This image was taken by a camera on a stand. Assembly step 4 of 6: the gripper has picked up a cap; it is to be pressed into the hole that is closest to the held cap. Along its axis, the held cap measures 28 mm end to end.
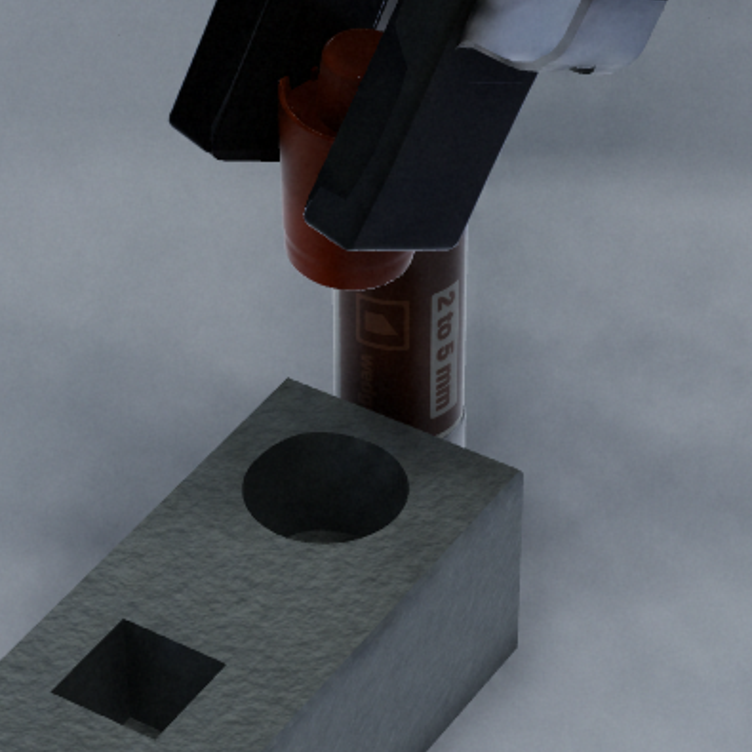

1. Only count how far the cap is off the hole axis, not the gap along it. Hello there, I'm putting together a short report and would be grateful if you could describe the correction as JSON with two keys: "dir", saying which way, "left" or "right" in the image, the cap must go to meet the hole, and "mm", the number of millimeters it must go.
{"dir": "left", "mm": 3.2}
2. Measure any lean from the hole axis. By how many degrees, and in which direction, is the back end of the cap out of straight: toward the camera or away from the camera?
4°, toward the camera
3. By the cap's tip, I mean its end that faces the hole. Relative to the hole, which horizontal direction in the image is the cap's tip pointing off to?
Left
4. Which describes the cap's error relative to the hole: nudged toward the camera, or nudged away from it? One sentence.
It's nudged toward the camera.
